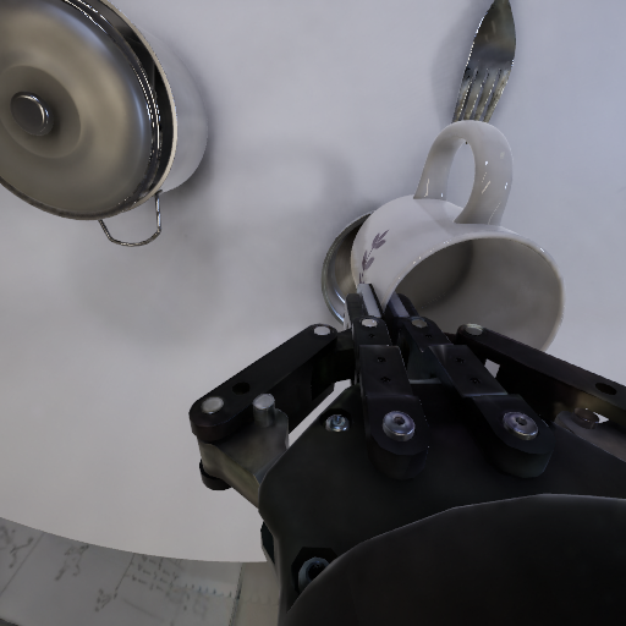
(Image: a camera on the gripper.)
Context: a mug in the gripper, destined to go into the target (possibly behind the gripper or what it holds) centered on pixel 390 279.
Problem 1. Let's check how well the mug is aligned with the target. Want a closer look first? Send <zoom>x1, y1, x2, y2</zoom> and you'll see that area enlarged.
<zoom>270, 110, 610, 450</zoom>
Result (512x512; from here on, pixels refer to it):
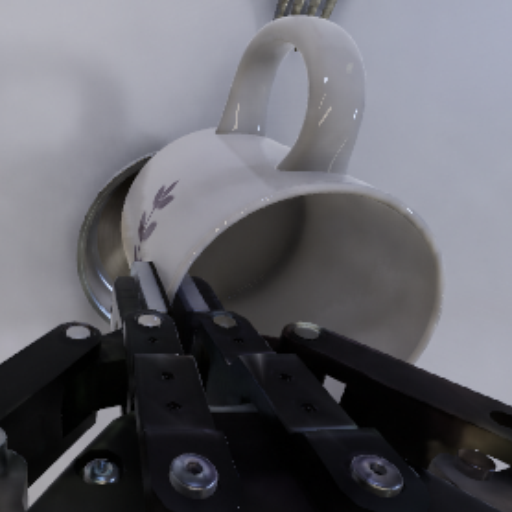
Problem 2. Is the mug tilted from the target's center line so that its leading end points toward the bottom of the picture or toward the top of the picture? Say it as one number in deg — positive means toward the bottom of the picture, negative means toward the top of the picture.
1
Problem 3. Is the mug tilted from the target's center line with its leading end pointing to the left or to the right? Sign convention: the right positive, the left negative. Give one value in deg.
0
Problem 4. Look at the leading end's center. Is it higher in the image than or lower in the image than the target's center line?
higher
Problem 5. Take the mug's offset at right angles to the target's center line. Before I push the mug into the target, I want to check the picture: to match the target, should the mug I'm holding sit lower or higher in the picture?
lower
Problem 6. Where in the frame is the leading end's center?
[211, 221]
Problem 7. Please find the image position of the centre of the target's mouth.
[181, 255]
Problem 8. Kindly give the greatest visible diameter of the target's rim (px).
204 px
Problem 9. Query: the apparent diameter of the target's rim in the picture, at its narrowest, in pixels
180 px
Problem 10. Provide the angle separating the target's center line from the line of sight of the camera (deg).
25 deg
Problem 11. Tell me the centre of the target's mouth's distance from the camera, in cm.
25.0 cm
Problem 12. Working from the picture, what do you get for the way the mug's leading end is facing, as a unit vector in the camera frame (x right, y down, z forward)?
[-0.01, -0.45, 0.89]
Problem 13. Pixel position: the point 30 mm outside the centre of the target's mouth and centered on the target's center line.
[197, 282]
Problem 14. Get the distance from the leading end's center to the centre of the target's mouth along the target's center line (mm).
0.5 mm
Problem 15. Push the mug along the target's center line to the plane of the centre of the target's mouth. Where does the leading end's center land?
[211, 221]
